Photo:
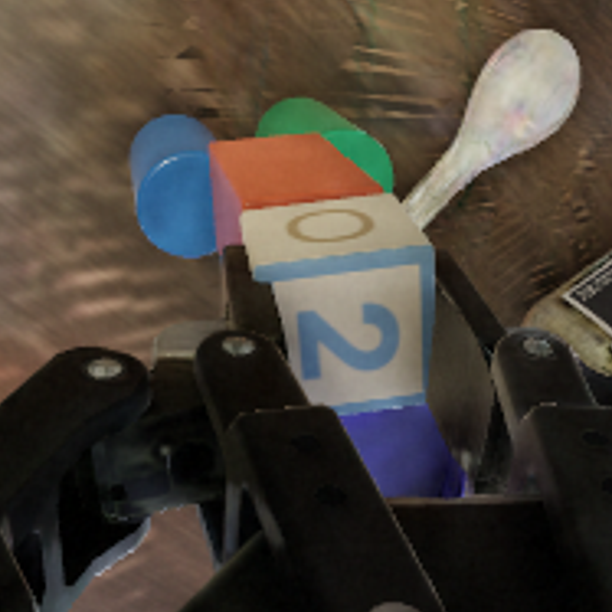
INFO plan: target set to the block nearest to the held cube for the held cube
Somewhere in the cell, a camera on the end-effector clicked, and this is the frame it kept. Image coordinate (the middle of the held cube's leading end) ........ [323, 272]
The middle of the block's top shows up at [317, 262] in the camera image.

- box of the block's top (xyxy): [241, 185, 387, 337]
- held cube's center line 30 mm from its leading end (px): [350, 338]
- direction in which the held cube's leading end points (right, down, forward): [-0.02, -0.43, 0.90]
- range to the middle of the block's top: 18.8 cm
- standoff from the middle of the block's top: 5.4 mm
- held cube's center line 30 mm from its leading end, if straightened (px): [363, 331]
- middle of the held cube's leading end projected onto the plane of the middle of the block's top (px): [317, 264]
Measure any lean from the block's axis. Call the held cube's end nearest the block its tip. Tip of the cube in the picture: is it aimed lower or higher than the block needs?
higher
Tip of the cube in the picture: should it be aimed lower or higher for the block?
lower
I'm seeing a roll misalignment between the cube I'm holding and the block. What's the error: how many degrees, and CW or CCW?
3° CCW
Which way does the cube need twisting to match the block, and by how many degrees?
Clockwise, 3°
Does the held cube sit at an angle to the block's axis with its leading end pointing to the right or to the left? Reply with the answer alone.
right
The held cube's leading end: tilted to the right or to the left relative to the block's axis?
right
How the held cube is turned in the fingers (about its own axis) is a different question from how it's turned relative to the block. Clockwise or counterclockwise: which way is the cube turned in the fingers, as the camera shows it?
counterclockwise
